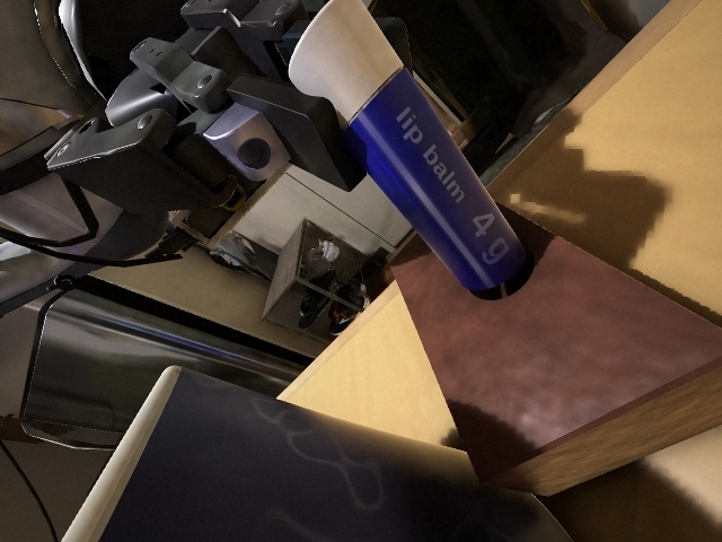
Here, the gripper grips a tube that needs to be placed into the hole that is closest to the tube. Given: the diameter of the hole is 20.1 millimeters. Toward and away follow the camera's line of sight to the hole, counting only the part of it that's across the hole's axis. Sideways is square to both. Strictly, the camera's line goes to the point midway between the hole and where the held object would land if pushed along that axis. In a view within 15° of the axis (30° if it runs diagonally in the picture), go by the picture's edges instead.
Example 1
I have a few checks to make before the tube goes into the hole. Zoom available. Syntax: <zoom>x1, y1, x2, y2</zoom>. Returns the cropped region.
<zoom>270, 0, 620, 350</zoom>
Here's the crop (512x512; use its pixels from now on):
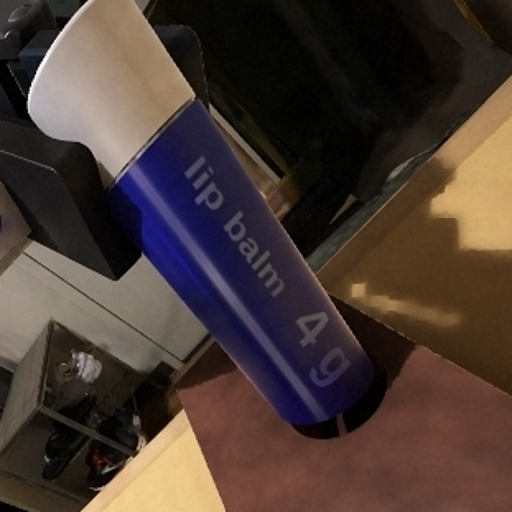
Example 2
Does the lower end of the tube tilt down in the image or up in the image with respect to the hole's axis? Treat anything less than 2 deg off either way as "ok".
Down
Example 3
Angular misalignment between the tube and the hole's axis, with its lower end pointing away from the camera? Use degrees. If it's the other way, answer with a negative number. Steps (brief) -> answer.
If it were straight, the tube would be seen about 44° from end-on
It's seen about 53° from end-on
Its tail end leans 53 - 44 = 9° away from the camera, so its lower end points toward the camera
Final answer: -9
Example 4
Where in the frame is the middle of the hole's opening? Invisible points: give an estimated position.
(331, 392)
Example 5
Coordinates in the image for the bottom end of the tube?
(321, 388)
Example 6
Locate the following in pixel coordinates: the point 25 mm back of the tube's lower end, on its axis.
(249, 292)
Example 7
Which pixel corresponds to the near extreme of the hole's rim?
(366, 421)
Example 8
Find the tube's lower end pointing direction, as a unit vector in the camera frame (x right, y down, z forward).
[0.67, 0.66, 0.34]
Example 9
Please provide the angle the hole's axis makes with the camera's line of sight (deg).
42 deg
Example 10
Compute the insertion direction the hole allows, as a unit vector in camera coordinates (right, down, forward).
[0.78, 0.46, 0.42]
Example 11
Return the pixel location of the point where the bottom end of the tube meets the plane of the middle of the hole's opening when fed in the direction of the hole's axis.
(329, 395)
